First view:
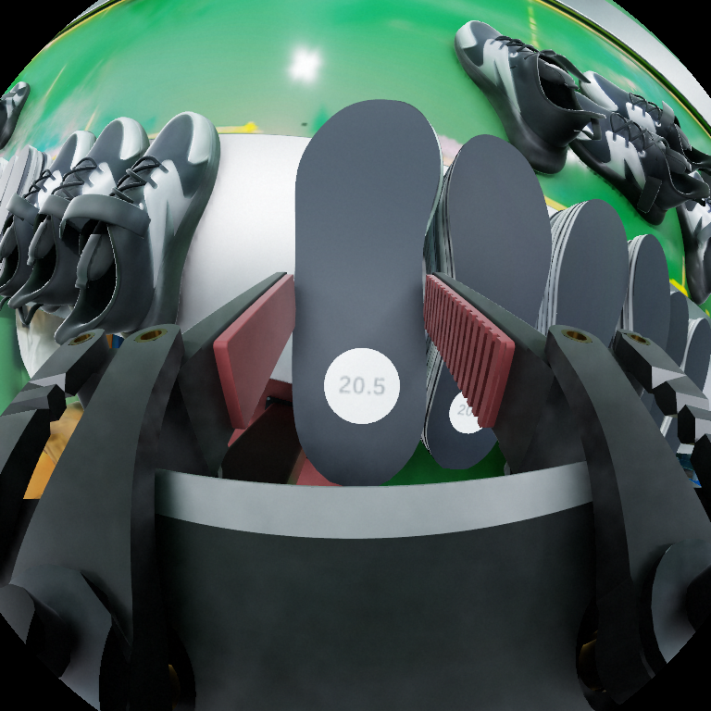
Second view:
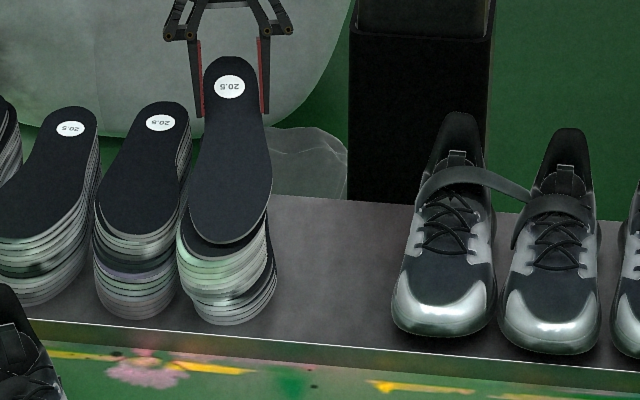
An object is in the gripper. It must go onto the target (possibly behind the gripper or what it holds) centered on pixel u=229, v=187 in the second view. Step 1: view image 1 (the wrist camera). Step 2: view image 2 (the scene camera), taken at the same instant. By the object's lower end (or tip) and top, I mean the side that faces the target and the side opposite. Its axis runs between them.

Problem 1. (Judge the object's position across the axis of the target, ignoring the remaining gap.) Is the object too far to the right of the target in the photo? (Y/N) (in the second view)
Y
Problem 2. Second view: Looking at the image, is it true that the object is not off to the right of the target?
No
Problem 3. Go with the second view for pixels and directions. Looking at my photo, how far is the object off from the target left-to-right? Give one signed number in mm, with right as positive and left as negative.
+6 mm
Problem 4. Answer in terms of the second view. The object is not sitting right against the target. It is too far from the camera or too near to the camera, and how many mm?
Too far from the camera, by 5 mm.
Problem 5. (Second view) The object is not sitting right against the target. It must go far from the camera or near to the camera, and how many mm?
Near to the camera, by 5 mm.
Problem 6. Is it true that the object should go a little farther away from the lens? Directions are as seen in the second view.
No
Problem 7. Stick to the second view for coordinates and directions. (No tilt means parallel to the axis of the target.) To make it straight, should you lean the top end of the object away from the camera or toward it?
away
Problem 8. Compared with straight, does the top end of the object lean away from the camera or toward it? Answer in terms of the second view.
toward
